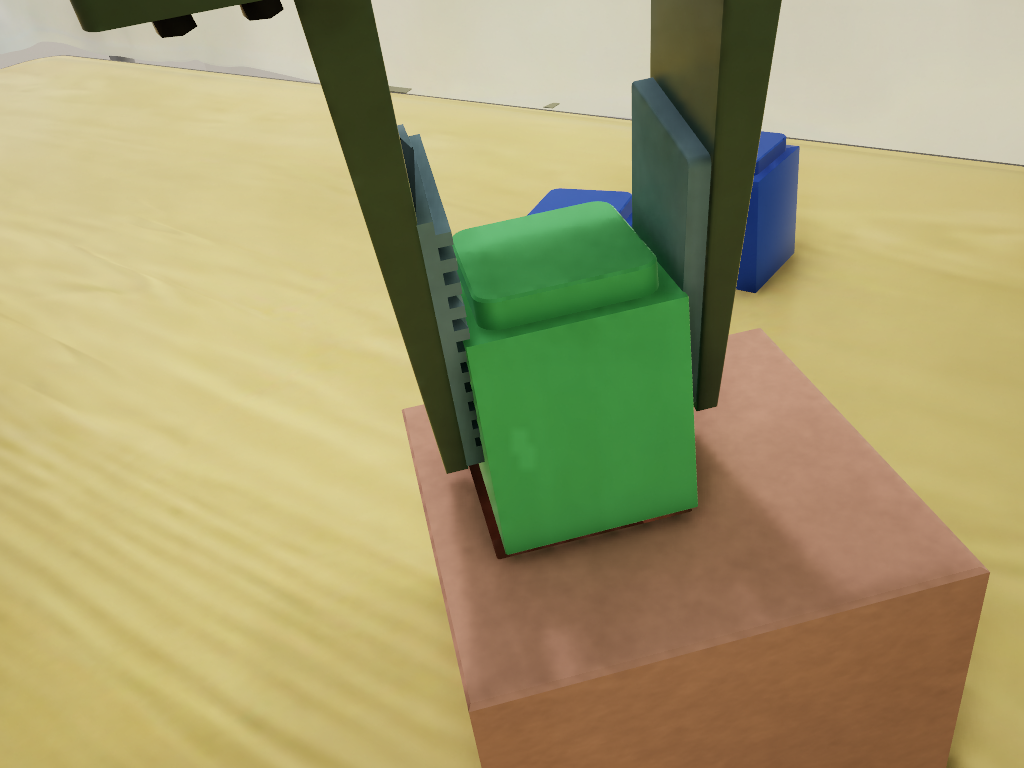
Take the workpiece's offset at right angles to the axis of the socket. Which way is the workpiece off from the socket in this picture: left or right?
right

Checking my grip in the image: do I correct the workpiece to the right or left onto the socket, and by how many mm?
Left, 1.5 mm

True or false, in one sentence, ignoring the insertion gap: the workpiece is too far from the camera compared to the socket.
False, it is not too far from the camera.

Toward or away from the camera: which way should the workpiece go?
Away from the camera

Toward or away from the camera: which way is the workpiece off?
Toward the camera
